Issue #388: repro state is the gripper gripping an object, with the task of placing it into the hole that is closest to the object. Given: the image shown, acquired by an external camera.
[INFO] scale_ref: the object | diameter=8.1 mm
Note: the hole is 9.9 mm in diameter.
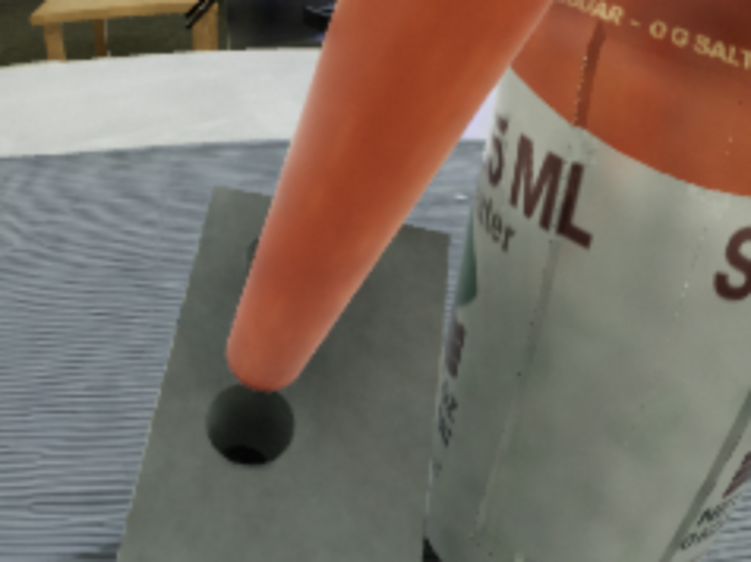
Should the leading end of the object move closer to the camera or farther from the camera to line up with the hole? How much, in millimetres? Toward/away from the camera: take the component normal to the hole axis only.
closer, 4.4 mm
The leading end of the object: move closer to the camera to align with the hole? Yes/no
yes
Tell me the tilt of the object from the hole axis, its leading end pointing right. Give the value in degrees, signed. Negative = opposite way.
-5
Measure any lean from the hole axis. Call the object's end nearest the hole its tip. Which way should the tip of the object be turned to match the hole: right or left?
Right
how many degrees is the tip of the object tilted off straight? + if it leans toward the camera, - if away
-10°
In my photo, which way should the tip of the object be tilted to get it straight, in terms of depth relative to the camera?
Toward the camera
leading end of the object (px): (264, 355)
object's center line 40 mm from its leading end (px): (367, 144)
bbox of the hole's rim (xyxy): [206, 382, 294, 465]
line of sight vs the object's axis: 19°
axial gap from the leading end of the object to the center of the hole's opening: 7.9 mm
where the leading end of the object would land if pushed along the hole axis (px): (258, 387)
